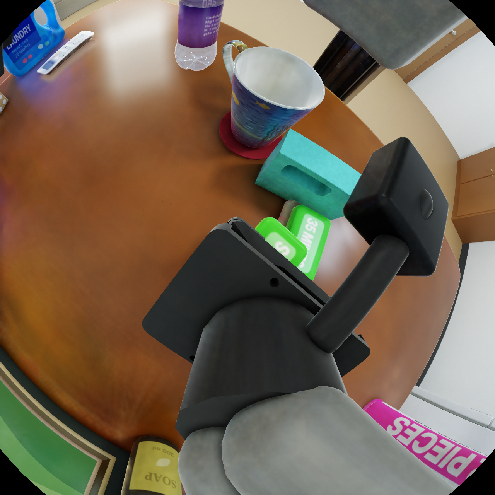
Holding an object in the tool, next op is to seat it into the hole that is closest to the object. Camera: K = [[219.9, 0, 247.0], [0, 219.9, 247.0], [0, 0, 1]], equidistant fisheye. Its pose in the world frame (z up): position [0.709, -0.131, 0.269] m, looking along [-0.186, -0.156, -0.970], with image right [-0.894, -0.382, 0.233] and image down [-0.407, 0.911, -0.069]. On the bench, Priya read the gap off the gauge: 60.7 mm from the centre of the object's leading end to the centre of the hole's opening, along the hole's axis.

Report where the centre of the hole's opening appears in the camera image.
(306, 181)
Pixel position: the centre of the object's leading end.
(289, 232)
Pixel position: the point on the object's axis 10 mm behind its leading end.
(281, 240)
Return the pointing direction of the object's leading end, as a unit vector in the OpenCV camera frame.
[0.64, -0.77, -0.01]
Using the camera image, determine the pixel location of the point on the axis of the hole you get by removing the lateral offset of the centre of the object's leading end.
(286, 234)
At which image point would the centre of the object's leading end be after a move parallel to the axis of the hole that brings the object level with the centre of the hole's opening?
(309, 176)
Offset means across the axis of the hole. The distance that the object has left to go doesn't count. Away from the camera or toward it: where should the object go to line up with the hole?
Away from it
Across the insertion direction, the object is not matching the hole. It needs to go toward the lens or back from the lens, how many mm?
Back from the lens, 11 mm.
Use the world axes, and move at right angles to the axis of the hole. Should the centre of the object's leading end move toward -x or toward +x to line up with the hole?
-x
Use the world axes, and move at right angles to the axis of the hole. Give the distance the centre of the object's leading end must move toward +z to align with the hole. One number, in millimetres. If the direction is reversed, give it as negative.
-11
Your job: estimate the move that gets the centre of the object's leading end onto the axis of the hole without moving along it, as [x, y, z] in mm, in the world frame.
[-2.6, 0.0, -10.7]
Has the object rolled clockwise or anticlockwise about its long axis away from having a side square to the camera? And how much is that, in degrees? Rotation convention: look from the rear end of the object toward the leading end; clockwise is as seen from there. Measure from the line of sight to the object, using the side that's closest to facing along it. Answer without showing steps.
13° clockwise
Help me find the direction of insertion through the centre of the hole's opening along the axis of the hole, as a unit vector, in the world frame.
[0.00, -1.00, 0.00]
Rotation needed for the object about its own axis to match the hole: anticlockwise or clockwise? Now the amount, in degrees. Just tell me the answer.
2° clockwise
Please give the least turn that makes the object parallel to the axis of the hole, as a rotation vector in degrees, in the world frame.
[12, 0, 15]
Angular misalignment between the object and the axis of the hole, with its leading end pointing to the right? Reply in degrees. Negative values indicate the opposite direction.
18
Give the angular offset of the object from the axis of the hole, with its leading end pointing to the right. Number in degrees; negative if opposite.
18
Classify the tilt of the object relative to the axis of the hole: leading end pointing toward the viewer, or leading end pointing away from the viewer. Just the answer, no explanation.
Toward
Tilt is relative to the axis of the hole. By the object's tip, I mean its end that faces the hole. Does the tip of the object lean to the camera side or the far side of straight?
It leans to the camera side, by 7°.
